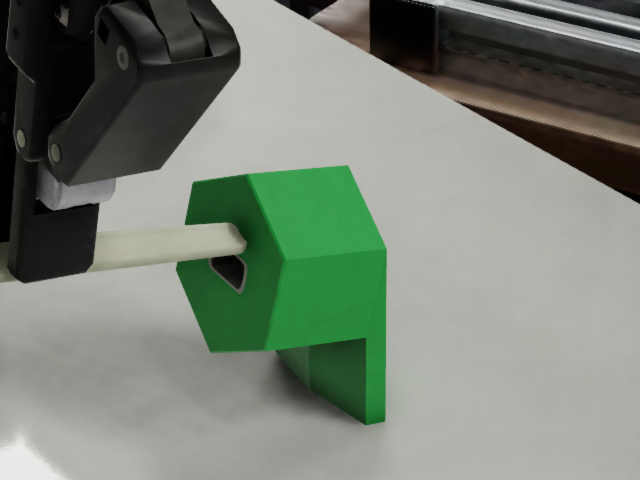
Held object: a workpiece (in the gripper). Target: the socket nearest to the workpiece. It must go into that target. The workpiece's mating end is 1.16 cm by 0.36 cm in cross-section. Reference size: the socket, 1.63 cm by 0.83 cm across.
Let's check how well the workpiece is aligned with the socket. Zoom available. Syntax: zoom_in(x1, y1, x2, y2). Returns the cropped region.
zoom_in(120, 110, 300, 290)
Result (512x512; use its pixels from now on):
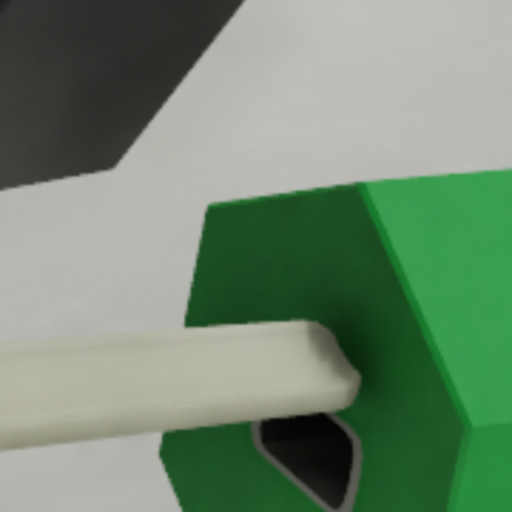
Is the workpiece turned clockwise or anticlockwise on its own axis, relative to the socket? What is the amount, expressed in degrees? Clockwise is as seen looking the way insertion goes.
Clockwise, 16 deg
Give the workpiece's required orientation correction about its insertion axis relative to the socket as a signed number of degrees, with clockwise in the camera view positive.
-16°
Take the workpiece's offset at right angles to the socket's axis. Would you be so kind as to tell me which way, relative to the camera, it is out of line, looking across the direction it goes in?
Toward the camera
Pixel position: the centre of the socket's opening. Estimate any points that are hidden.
(306, 441)
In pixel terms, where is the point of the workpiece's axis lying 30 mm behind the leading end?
(73, 389)
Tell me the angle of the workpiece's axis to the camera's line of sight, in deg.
58 deg
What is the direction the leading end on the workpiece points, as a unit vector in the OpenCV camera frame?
[0.83, -0.08, 0.55]
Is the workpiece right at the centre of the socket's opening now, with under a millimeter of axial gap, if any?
Yes
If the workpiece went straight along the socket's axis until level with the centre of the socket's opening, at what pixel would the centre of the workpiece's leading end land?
(348, 362)
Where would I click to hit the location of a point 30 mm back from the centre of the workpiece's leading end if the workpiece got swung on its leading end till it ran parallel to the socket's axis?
(77, 390)
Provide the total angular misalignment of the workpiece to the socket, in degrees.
2 deg
